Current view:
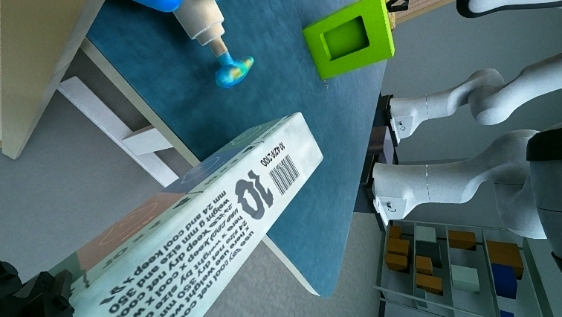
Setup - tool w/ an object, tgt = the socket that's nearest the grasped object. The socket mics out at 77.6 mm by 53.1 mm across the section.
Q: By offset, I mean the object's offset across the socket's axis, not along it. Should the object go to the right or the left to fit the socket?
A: It should go to the left.

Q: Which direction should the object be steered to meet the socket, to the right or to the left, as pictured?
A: It should be steered to the left.

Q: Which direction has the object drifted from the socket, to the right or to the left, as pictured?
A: It has drifted to the right.

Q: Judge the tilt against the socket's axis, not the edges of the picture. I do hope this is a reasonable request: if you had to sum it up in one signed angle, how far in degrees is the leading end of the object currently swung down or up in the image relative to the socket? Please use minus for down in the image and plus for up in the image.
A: -6°

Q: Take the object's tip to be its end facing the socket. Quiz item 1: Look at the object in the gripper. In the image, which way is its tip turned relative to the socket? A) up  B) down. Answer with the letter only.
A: B

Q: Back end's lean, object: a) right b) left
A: b

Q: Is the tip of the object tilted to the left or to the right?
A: The tip is tilted to the right.

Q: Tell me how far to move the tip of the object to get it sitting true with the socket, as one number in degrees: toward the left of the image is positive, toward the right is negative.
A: 10°

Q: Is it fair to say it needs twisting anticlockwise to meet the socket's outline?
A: No

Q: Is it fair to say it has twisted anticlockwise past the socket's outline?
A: Yes

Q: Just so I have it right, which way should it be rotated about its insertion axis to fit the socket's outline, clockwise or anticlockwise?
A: Clockwise
